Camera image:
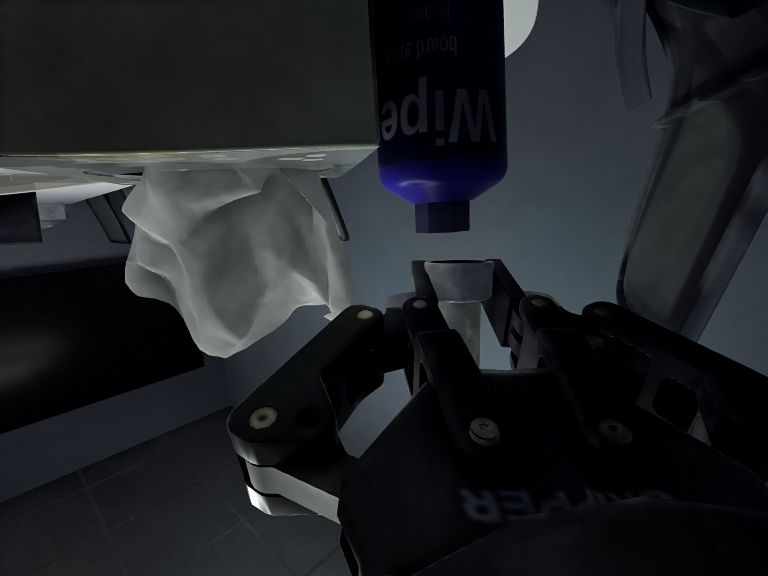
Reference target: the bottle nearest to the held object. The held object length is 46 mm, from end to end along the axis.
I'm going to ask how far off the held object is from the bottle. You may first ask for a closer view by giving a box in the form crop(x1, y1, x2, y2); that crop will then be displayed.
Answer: crop(380, 200, 530, 350)
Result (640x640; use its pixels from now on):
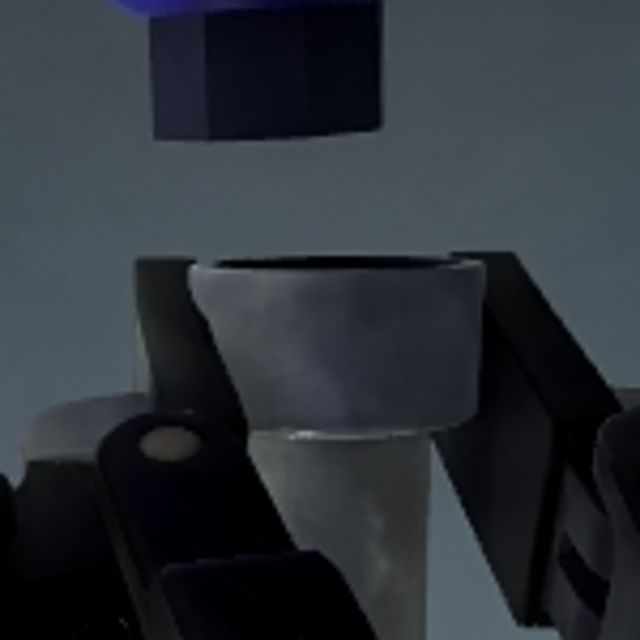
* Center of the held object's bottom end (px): (334, 262)
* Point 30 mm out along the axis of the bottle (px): (278, 429)
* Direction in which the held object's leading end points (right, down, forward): [-0.02, -0.99, -0.12]
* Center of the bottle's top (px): (270, 131)
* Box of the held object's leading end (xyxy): [189, 255, 485, 271]
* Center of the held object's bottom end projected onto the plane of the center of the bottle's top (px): (332, 129)
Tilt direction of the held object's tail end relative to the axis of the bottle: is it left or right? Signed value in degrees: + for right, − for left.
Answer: -1
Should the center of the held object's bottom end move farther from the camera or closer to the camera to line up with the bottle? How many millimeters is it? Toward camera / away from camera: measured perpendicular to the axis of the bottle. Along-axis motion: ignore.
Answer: Unclear from this view: somewhere between 20.0 mm closer and 3.0 mm farther. I'd look again from closer, or from another side.
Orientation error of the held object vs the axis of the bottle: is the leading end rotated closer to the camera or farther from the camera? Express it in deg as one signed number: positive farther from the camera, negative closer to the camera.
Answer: +5
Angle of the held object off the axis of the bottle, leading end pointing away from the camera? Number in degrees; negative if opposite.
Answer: +5
